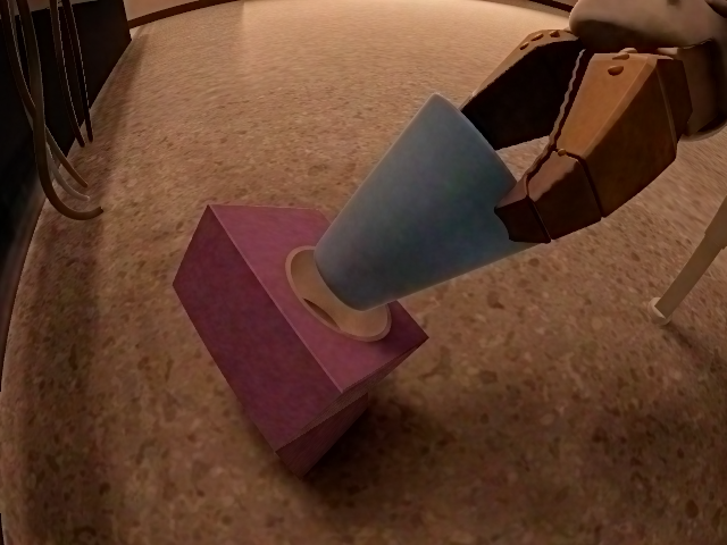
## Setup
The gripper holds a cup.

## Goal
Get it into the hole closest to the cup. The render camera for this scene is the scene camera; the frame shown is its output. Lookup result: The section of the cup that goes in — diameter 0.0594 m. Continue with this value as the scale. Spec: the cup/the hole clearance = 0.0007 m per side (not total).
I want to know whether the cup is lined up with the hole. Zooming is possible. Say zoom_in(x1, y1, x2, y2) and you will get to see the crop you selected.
zoom_in(180, 50, 530, 400)
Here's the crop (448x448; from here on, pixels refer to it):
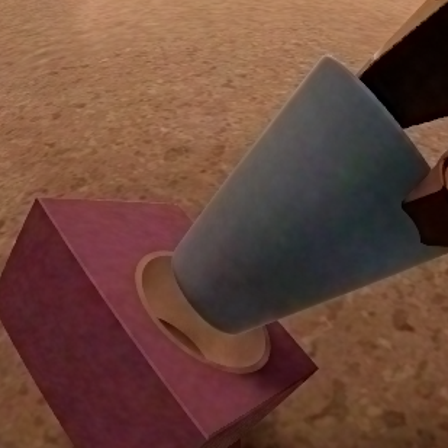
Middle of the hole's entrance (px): (206, 307)
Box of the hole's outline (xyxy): [141, 255, 265, 367]
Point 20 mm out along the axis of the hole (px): (234, 273)
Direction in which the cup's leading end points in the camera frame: [-0.75, 0.56, 0.35]
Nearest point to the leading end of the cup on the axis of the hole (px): (216, 296)
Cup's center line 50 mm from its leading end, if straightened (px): (284, 197)
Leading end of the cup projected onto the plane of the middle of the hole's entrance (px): (197, 303)

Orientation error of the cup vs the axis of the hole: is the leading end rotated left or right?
Left

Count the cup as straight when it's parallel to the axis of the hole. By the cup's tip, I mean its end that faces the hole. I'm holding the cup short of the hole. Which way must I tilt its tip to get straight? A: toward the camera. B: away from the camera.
B
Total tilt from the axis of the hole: 13.3°
